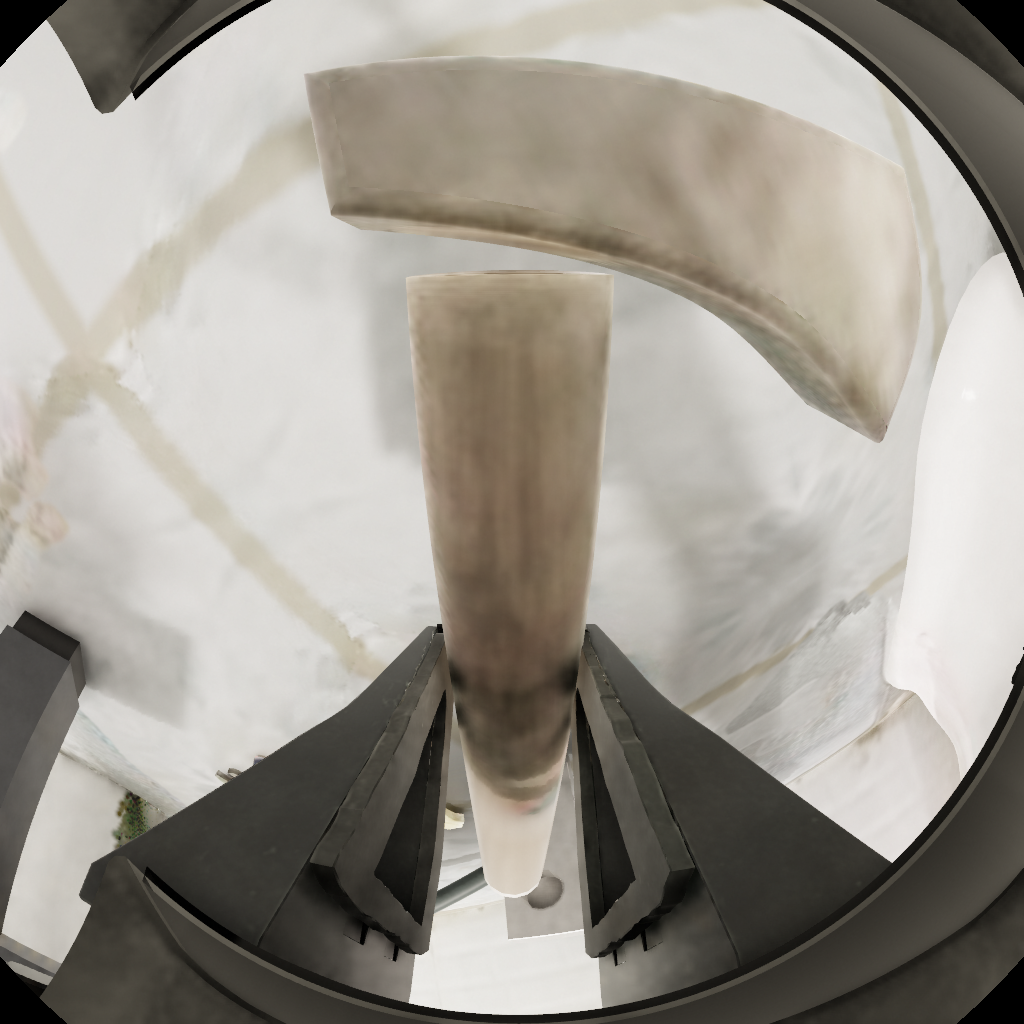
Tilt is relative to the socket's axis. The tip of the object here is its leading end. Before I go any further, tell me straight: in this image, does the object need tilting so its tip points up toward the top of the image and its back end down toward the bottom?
Yes
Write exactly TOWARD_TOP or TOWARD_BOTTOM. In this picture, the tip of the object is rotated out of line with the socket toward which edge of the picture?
TOWARD_BOTTOM
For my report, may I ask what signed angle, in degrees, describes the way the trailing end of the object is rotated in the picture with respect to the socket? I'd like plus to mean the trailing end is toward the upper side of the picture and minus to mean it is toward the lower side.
+2°
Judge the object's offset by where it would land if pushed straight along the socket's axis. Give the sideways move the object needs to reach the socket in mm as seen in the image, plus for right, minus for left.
-3 mm
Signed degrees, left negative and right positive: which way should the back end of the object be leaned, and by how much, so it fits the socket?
-12°
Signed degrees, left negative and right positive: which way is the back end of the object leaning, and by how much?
+12°
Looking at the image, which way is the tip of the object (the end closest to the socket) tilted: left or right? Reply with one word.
left
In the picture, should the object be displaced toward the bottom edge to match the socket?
No
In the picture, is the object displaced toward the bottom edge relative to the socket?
Yes
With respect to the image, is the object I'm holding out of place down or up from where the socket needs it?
down
